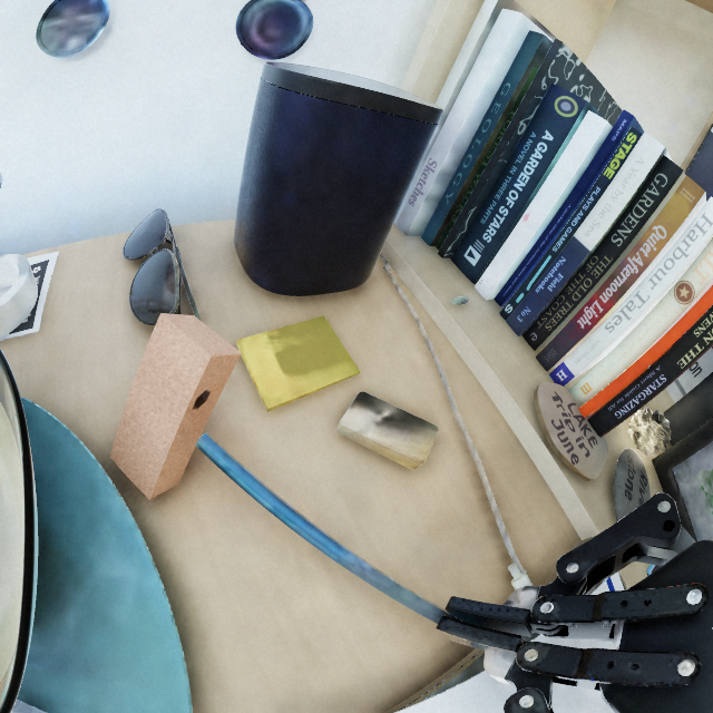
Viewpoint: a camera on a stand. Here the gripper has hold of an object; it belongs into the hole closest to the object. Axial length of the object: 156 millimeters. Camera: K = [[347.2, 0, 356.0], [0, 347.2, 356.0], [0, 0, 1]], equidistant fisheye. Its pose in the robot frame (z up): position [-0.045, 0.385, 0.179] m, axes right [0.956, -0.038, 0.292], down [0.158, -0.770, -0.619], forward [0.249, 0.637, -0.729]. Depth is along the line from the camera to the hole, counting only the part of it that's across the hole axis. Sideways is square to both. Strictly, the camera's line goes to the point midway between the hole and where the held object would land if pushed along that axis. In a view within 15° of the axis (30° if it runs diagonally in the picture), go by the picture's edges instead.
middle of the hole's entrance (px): (201, 399)
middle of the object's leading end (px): (201, 438)
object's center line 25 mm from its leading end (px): (246, 480)
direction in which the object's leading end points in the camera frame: [-0.77, -0.63, 0.06]
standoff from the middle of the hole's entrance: 9.1 mm
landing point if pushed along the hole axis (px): (186, 424)

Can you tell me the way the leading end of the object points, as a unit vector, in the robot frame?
[-0.82, 0.55, 0.12]

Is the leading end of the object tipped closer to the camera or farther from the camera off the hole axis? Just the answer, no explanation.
closer

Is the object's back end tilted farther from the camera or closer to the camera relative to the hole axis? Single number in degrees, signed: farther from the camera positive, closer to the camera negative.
6

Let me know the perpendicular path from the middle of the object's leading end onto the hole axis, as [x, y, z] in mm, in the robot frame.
[5.6, 8.7, 7.5]

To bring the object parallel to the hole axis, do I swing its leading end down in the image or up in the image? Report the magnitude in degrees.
3° down

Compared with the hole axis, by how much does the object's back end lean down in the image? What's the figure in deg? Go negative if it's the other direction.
3
